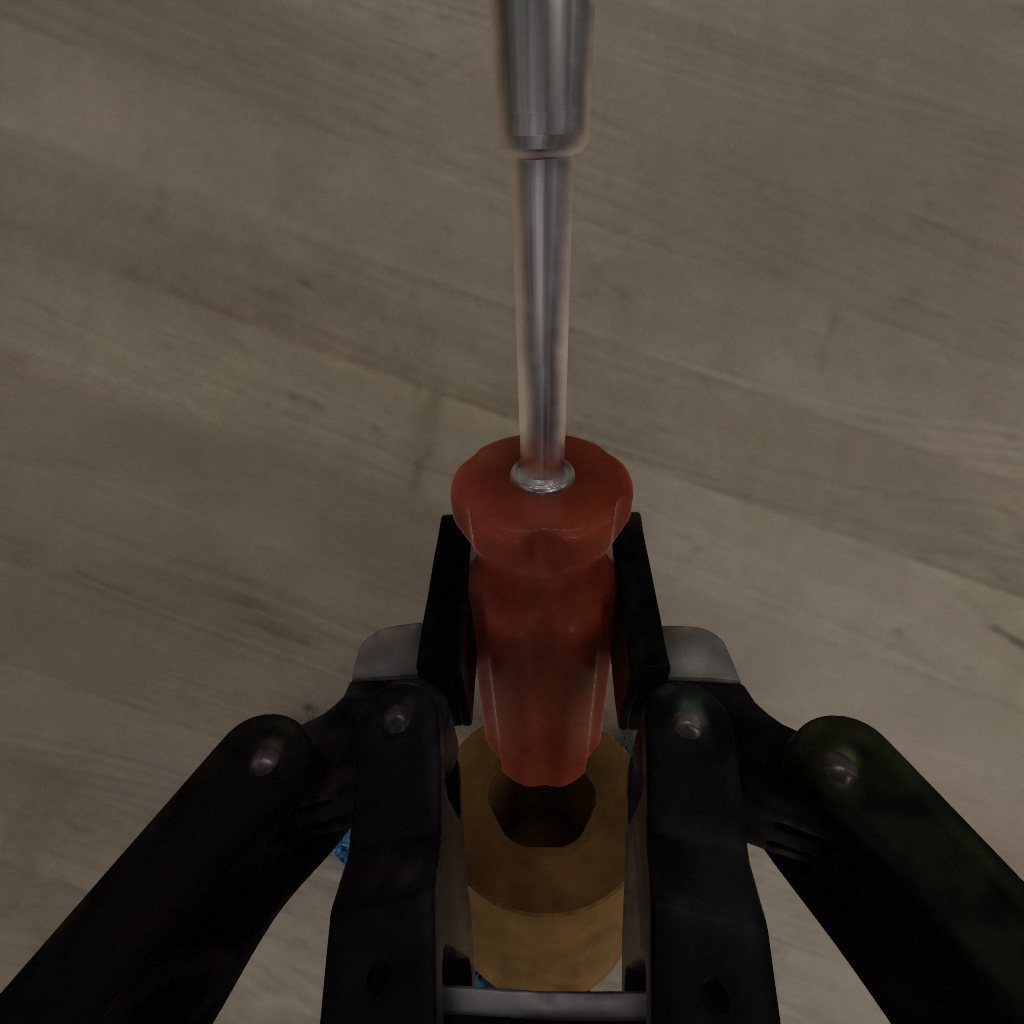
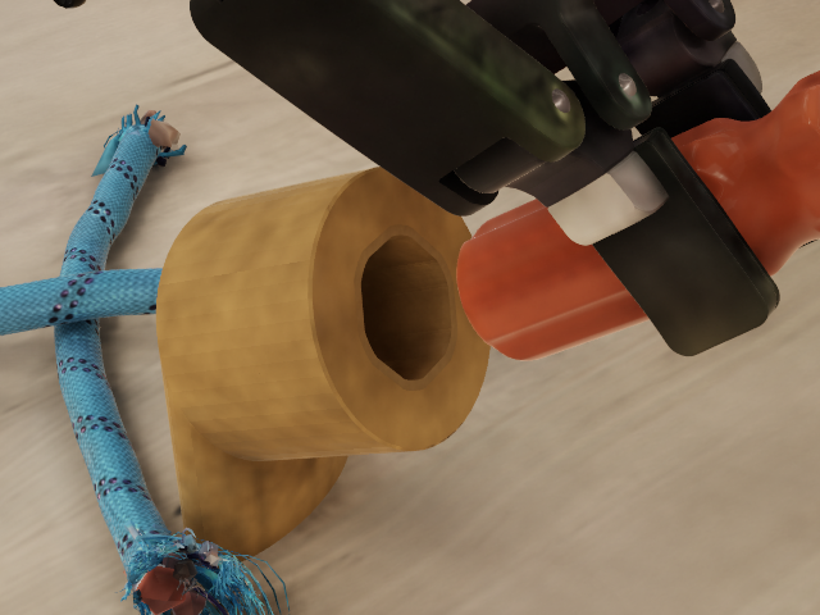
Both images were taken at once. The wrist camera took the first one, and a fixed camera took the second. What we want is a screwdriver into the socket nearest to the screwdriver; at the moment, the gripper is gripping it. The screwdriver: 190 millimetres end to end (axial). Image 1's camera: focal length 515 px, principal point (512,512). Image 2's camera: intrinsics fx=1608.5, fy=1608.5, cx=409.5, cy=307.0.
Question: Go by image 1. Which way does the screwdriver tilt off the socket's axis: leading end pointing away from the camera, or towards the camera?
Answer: away

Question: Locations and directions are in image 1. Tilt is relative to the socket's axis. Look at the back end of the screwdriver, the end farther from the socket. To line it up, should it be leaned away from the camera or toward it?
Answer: Away

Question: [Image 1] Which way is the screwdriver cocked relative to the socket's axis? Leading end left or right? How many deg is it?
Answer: 1 degree right
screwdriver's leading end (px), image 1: (543,737)
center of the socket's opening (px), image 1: (541,793)
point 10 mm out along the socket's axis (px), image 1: (542,771)
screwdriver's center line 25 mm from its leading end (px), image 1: (542,684)
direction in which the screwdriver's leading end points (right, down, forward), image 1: [0.04, 0.77, 0.63]
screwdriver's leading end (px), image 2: (497,295)
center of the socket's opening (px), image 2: (407,307)
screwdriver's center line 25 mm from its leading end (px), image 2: (591,257)
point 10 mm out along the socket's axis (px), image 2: (444,302)
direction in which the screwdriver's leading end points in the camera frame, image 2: [-0.69, 0.29, 0.67]
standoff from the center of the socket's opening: 23.6 mm
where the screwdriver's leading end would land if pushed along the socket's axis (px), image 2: (407,308)
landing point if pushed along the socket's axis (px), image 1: (542,793)

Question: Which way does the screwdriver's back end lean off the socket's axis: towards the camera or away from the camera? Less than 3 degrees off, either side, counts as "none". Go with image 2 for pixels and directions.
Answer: towards

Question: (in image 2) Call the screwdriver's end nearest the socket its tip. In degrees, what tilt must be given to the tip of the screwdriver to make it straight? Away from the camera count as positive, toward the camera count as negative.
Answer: -4°
